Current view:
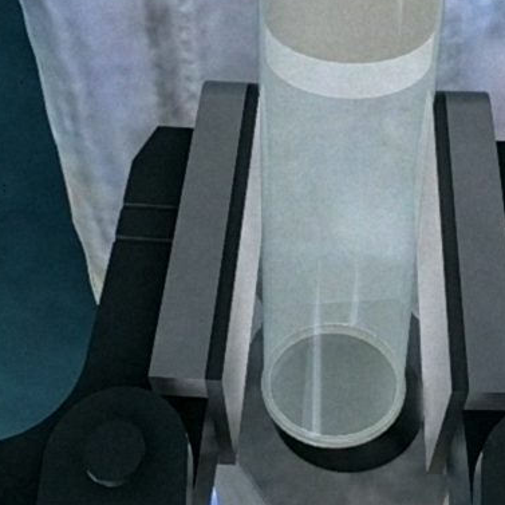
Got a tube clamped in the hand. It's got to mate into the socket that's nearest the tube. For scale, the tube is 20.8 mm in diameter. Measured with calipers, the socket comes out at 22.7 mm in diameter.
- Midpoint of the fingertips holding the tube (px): [341, 178]
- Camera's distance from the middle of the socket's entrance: 14.7 cm
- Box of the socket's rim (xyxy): [269, 334, 424, 473]
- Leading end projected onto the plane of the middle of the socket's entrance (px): [333, 398]
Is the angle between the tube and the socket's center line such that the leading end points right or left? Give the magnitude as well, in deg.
1 deg left
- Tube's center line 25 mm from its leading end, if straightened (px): [334, 270]
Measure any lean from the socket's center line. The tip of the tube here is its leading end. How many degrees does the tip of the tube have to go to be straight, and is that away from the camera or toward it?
4°, away from the camera
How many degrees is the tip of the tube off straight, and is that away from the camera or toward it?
4°, toward the camera
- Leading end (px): [333, 385]
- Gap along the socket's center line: 3 mm
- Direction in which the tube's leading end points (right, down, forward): [-0.03, 0.83, 0.55]
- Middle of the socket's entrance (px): [347, 399]
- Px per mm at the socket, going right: 6.8
